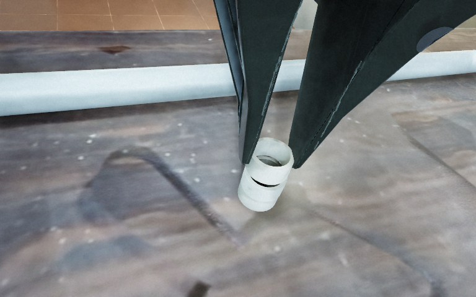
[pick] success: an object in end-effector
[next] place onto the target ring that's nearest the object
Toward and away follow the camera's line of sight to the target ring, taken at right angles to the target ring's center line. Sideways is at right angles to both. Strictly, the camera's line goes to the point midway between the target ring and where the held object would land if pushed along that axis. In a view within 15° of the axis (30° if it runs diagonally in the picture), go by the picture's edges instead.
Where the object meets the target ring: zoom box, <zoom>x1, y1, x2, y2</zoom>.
<zoom>200, 120, 300, 220</zoom>
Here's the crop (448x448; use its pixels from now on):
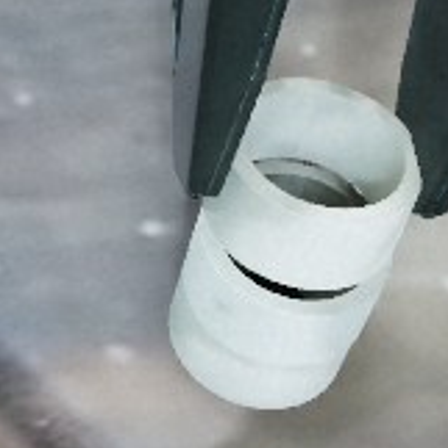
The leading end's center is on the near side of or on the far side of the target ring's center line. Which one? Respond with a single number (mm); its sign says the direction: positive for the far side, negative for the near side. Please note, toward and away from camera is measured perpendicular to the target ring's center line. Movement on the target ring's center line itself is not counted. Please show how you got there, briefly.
Leading end at (298, 214), target ring at (297, 234)
Gap along the axis ≈ 1.5 mm
Pushed straight on, it lands at (295, 223)
Its miss has a component of 10.1 px to the far side
Scale that way ≈ 7.0 px/mm
Offset = 10.1 / 7.0 = 1.4 mm
So: 1.4
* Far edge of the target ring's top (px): (323, 168)
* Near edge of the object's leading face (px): (271, 282)
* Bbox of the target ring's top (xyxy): [199, 159, 392, 317]
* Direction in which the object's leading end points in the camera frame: [-0.18, 0.71, 0.68]
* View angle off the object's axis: 45 deg
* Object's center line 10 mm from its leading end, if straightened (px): (323, 153)
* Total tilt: 4 deg
